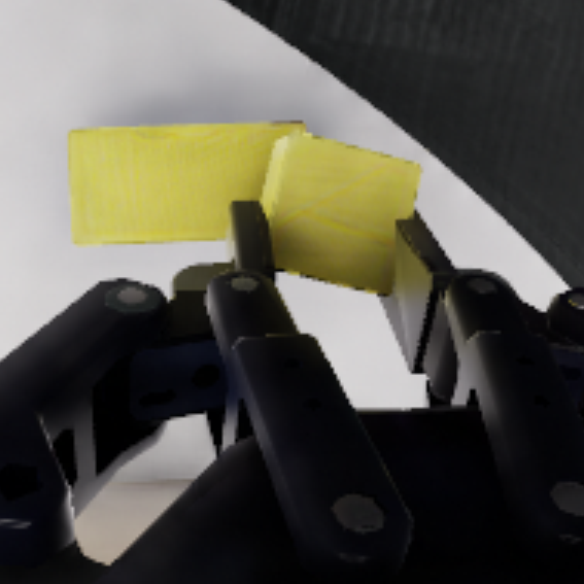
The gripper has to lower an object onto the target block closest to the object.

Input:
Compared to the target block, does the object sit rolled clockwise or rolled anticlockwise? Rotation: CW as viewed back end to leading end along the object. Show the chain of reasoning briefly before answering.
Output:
Across its leading end, its midline runs from [305, 270] to [334, 153]
Matched to the target block, that would run from [322, 272] to [317, 151]
So it's rolled about 16° clockwise
Final answer: Clockwise

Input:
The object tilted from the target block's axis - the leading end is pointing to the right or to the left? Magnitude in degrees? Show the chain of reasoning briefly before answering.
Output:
Leading end at [320, 211]
20 mm back along its center line: [336, 214]
If it were straight, that would be at [344, 215]
The difference has a component of 8.0 px to the left
At about 4.32 px/mm, that's 8.0 / 4.32 = 1.9 mm
Its back end leans asin(1.9 / 20) = 5° that way, so its leading end points to the right
Final answer: 5 degrees right

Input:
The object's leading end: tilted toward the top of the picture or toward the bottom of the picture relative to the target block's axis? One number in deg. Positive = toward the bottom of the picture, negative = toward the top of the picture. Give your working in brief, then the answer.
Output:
Leading end at [320, 211]
20 mm back along its center line: [336, 214]
If it were straight, that would be at [344, 215]
The difference has a component of 1.3 px toward the top of the picture
At about 4.55 px/mm, that's 1.3 / 4.55 = 0.3 mm
Its back end leans asin(0.3 / 20) = 1° that way, so its leading end points toward the bottom of the picture
Final answer: 1

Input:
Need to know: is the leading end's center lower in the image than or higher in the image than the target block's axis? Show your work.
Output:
Leading end at [320, 211], target block at [191, 183]
Gap along the axis ≈ 2.7 mm
Pushed straight on, it lands at [317, 211]
Its miss has a component of 28.8 px toward the bottom of the picture
Scale that way ≈ 4.08 px/mm
Offset = 28.8 / 4.08 = 7.1 mm
Final answer: Lower

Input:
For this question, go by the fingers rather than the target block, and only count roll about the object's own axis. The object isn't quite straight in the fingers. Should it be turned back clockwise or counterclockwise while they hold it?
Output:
It should be turned back counterclockwise, 12 degrees.
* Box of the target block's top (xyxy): [66, 120, 312, 247]
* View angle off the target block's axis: 6 degrees
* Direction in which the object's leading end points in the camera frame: [0.01, 0.01, 1.00]
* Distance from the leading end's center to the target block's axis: 32.3 mm
